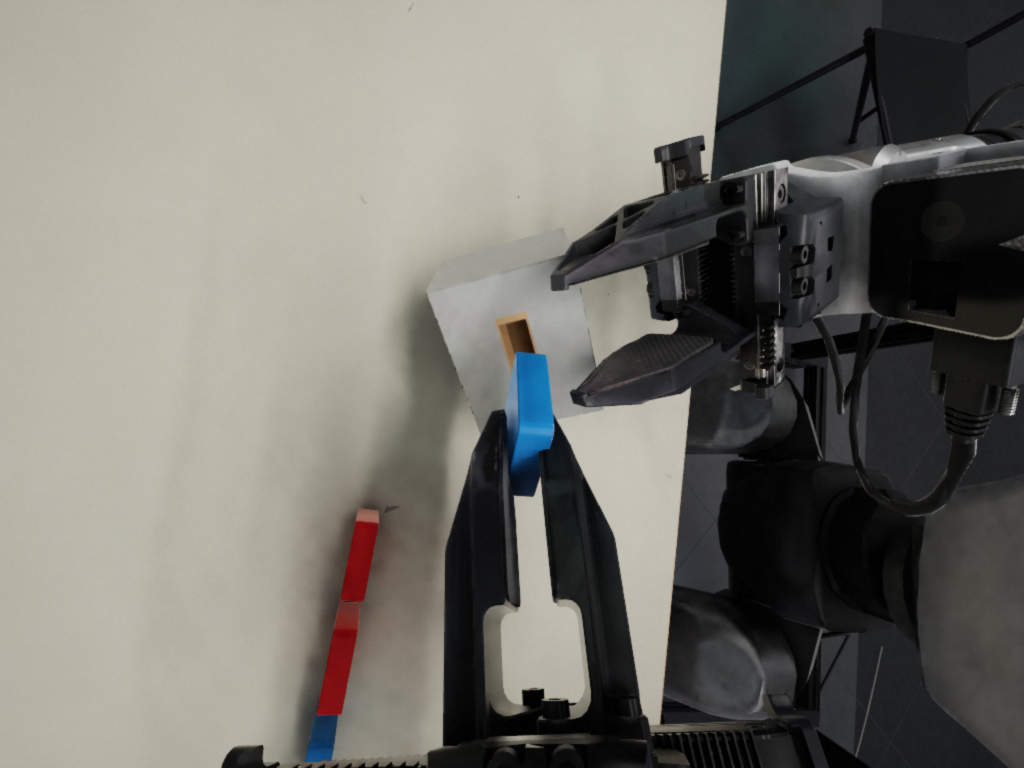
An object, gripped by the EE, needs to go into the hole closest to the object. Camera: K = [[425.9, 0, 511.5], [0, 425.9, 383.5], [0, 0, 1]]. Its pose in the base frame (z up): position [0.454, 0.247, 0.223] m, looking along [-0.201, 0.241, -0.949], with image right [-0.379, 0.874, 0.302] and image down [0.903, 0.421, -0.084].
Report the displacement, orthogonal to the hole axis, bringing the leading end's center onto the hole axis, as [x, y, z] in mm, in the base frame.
[1.3, 1.4, -1.1]
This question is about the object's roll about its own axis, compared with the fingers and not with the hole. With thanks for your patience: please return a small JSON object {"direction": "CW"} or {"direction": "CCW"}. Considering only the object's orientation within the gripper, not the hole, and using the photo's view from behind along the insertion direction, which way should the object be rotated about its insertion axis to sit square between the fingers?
{"direction": "CCW"}
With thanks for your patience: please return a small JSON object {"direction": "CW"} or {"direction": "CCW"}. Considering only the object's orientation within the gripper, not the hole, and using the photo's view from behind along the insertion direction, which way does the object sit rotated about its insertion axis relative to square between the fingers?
{"direction": "CW"}
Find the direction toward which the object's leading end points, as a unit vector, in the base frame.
[-0.76, -0.13, -0.64]
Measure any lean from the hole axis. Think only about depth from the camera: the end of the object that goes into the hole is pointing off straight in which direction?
Toward the camera
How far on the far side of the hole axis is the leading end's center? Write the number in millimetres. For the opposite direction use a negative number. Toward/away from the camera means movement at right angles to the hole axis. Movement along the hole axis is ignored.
-2.2
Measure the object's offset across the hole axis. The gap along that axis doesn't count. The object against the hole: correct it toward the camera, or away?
away
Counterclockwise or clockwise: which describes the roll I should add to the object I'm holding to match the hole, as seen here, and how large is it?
Counterclockwise, 23°.
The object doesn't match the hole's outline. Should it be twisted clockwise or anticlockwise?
anticlockwise
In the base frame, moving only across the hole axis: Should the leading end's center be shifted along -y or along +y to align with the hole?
+y
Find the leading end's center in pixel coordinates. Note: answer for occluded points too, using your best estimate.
(523, 387)
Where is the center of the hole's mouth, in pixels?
(523, 361)
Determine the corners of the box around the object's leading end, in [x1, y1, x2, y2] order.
[503, 348, 546, 420]
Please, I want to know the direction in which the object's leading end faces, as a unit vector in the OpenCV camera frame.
[-0.01, -0.69, 0.73]
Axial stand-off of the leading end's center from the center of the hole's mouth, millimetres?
22.5 mm
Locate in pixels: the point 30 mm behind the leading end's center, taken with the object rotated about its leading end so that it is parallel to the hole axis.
(524, 445)
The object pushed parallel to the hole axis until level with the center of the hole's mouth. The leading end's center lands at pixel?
(522, 356)
